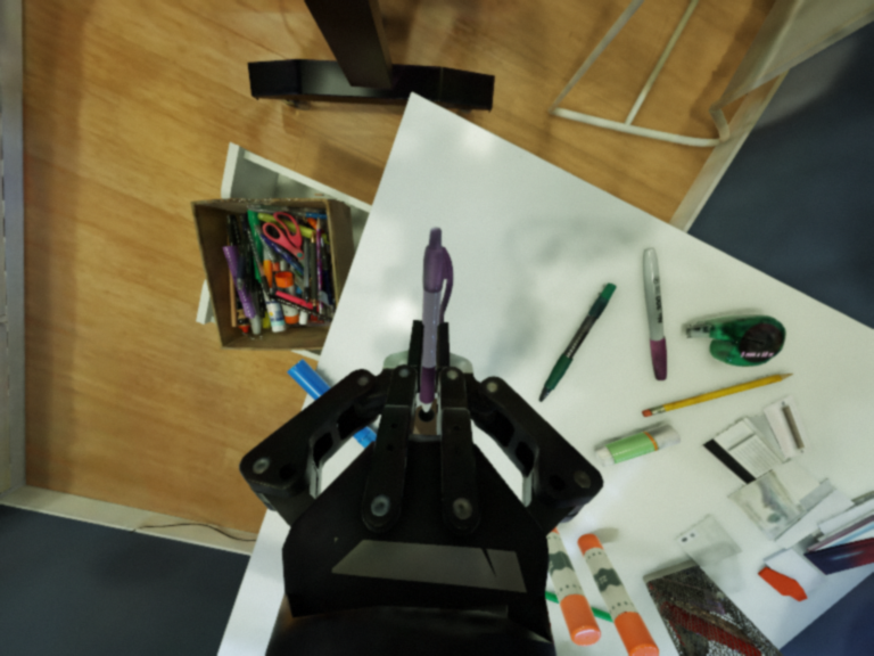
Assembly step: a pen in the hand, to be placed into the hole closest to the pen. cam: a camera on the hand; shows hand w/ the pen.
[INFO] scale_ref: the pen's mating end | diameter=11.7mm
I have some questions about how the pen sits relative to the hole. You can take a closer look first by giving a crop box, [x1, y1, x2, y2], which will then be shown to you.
[360, 330, 480, 450]
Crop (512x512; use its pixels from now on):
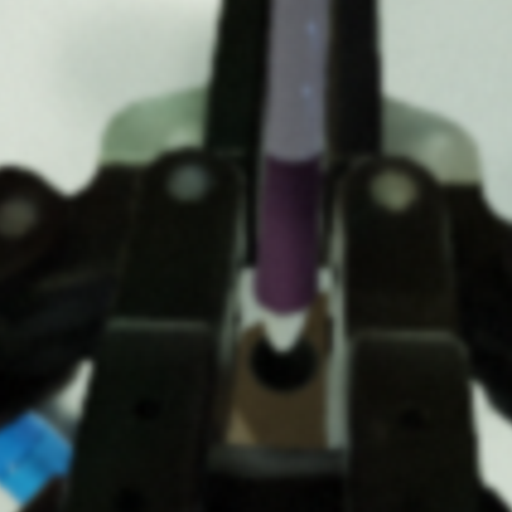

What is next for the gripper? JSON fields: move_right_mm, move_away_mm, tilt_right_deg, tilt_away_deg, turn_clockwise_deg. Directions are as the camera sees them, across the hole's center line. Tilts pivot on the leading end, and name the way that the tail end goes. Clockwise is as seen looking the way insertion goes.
{"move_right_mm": 0.4, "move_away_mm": 5.2, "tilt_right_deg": 0, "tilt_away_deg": -2, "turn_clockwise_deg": 0}
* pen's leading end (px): (282, 341)
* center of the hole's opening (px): (283, 361)
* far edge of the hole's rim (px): (285, 333)
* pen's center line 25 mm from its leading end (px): (287, 253)
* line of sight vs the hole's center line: 32 degrees
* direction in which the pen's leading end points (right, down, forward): [-0.06, 0.77, 0.64]
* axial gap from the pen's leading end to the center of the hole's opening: 15 mm
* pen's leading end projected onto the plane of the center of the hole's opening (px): (280, 385)
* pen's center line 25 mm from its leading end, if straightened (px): (286, 258)
